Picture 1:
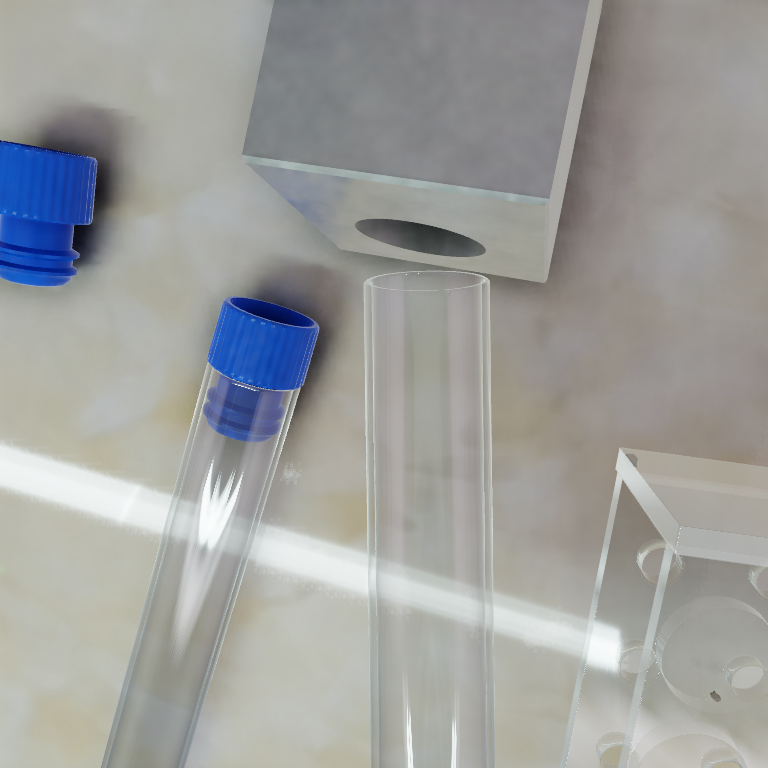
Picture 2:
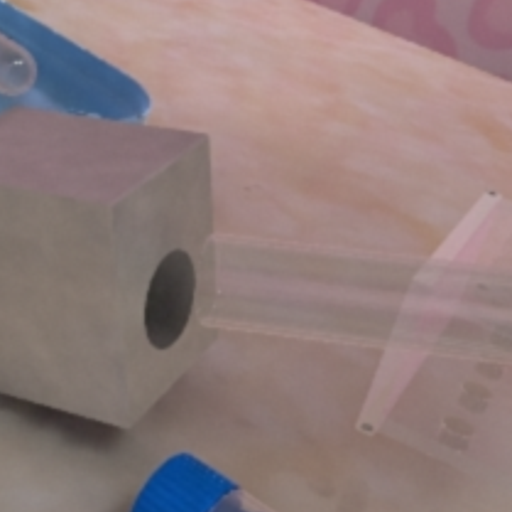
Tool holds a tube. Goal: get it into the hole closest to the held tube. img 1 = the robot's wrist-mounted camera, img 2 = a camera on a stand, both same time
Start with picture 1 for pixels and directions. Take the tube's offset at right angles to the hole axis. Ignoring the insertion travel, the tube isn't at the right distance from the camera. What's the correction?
Move it farther from the camera.
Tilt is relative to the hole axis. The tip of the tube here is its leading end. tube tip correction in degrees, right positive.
12.2
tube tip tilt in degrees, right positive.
-12.2
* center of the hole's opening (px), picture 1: (420, 239)
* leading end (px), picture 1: (426, 281)
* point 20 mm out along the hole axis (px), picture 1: (388, 393)
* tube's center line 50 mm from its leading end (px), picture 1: (432, 699)
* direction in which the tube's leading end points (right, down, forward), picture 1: [-0.01, -1.00, 0.03]
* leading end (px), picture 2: (208, 279)
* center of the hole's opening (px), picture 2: (170, 299)
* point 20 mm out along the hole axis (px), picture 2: (280, 324)
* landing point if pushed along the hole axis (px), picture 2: (177, 272)
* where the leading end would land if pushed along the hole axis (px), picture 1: (435, 234)
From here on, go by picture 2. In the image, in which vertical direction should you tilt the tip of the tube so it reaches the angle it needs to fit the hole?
Up
